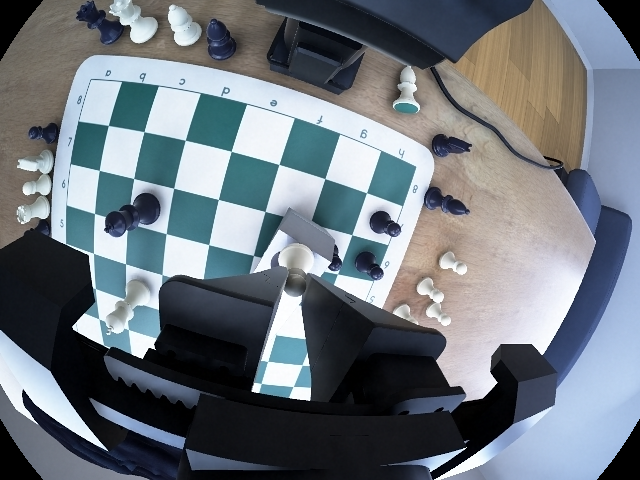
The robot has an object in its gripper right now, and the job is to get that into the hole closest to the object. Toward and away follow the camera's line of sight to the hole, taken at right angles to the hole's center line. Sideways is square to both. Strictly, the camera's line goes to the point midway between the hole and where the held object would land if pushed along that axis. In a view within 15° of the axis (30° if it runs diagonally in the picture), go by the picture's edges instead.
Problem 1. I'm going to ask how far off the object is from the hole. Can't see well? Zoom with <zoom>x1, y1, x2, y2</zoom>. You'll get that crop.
<zoom>230, 200, 360, 330</zoom>
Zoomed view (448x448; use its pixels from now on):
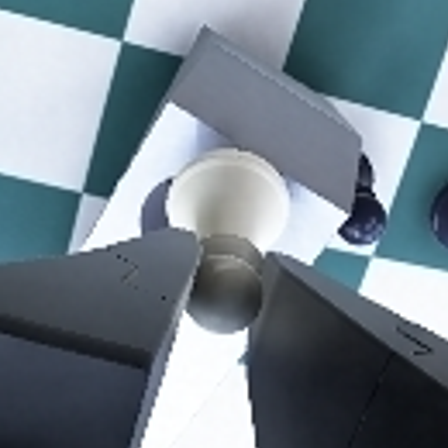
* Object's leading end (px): (228, 199)
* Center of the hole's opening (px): (200, 230)
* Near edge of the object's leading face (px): (252, 150)
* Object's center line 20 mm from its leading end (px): (224, 268)
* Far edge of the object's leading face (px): (206, 244)
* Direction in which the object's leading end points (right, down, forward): [-0.05, -0.46, 0.89]
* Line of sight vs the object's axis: 31 degrees
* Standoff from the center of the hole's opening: 3.2 mm
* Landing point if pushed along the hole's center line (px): (231, 191)

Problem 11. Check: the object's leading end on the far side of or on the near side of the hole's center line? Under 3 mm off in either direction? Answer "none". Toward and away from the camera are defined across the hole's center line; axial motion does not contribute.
Near side

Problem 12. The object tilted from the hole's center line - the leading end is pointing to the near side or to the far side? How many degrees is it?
Near side, 1 degree

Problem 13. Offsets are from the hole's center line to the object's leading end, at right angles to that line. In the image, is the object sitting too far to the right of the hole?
Yes

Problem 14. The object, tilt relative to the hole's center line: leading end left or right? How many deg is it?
Left, 11 degrees

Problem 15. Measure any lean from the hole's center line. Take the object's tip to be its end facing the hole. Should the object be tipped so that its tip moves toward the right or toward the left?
Its tip should move toward the right.
